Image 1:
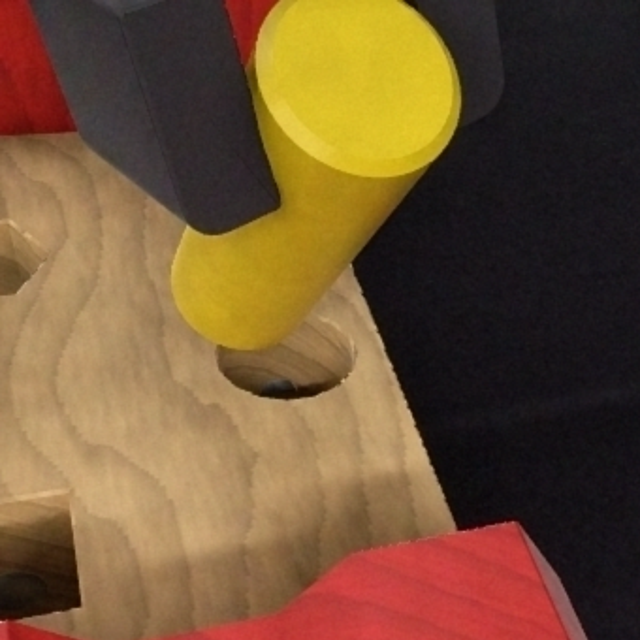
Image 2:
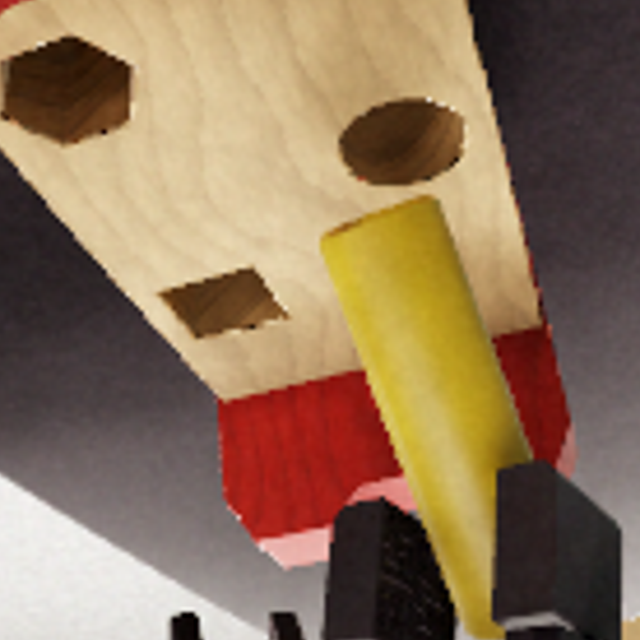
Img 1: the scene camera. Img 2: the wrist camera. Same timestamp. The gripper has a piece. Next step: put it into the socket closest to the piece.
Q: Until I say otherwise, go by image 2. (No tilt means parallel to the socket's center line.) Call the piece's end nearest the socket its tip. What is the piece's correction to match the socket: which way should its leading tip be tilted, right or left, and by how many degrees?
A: Right, 10.5 degrees

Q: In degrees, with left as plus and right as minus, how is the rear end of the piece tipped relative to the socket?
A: -10.5°

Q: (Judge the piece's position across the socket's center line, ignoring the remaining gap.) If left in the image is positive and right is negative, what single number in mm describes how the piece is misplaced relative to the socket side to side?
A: +5 mm

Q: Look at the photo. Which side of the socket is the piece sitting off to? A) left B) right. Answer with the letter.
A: A

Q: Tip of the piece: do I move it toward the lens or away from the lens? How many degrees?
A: Away from the lens, 35.1°

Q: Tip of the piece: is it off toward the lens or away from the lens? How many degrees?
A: Toward the lens, 35.1°
